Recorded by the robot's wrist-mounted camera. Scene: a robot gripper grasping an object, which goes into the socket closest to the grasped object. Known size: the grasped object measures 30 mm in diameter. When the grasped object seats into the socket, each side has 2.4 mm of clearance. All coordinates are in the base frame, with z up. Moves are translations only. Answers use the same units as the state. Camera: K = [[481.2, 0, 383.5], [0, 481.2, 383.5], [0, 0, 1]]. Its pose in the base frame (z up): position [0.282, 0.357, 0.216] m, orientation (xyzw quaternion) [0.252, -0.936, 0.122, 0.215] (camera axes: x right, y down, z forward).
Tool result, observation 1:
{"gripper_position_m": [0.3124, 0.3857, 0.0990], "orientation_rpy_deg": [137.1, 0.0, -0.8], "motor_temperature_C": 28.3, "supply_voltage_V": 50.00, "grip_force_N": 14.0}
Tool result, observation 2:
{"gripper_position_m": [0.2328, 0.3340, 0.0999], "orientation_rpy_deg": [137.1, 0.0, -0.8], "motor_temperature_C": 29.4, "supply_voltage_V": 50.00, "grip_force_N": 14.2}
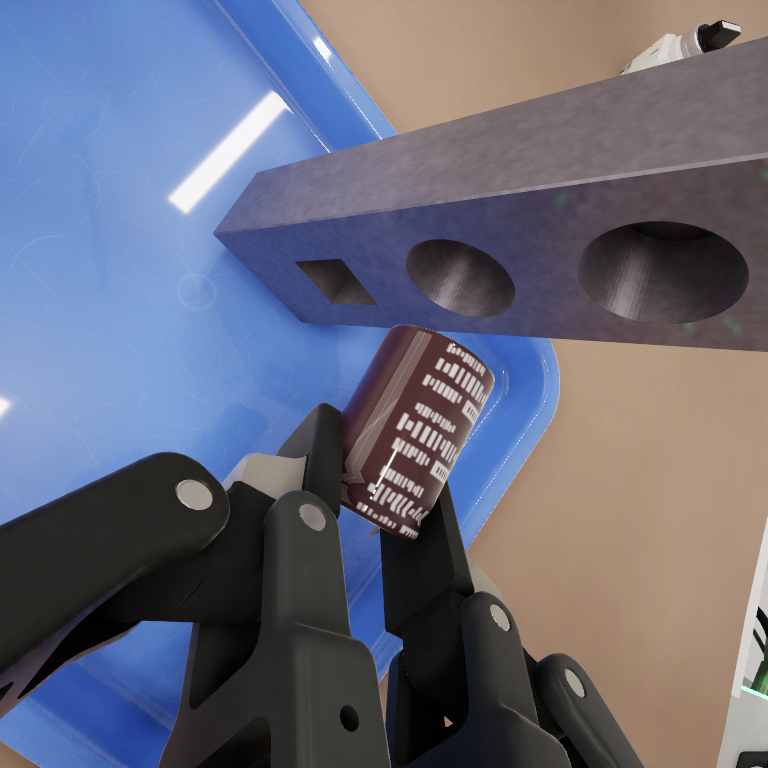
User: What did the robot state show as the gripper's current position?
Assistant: [0.2328, 0.3340, 0.0999]
